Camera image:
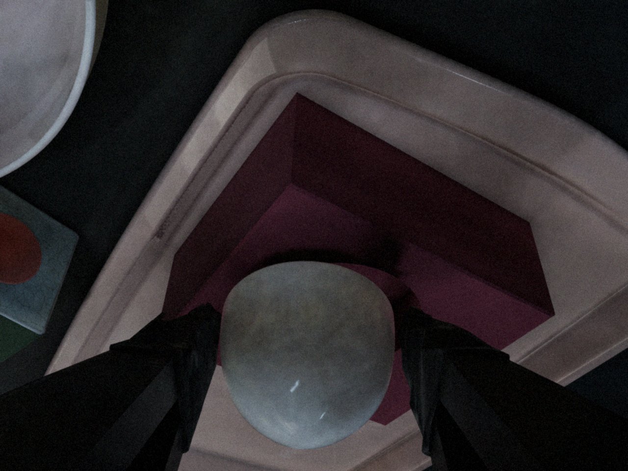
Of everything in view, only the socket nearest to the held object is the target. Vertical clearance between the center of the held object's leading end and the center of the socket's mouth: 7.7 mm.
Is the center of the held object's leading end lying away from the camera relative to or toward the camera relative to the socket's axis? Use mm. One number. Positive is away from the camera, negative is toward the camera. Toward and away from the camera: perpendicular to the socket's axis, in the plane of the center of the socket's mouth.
-10.8
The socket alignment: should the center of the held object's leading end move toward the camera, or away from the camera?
away
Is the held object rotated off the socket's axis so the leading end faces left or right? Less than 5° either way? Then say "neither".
neither
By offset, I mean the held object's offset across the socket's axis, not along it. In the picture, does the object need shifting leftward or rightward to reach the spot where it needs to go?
It needs shifting rightward.
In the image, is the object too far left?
Yes
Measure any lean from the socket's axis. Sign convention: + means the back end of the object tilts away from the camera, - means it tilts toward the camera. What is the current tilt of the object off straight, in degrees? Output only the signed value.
-2
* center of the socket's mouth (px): (337, 318)
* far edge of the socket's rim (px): (335, 365)
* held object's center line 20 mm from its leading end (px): (304, 392)
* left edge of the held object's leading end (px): (222, 315)
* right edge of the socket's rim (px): (421, 320)
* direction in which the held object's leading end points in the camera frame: [0.02, -0.69, 0.72]
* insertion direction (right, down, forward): [0.02, -0.72, 0.69]
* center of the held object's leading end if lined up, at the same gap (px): (337, 344)
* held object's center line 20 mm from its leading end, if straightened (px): (304, 394)
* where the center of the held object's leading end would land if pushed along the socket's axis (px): (308, 290)
